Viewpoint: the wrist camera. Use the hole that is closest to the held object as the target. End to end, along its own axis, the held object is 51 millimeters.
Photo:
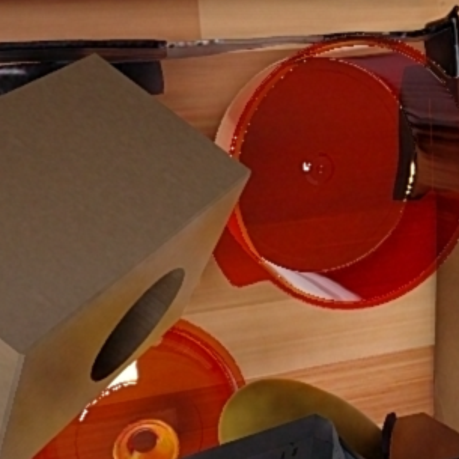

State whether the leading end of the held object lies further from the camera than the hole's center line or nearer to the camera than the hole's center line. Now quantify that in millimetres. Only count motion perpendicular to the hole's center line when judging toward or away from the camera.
Nearer, 5 mm
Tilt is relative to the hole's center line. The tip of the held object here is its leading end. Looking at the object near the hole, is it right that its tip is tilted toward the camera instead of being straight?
Yes
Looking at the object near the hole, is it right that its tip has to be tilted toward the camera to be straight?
No
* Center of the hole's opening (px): (138, 325)
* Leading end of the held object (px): (229, 398)
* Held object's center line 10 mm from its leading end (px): (263, 424)
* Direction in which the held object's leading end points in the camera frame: [-0.78, -0.61, -0.10]
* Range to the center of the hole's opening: 18.7 cm
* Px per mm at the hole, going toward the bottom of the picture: 4.2
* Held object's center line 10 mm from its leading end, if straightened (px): (263, 425)
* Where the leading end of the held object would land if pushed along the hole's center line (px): (133, 324)
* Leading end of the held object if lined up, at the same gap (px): (231, 398)
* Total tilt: 9.6 degrees
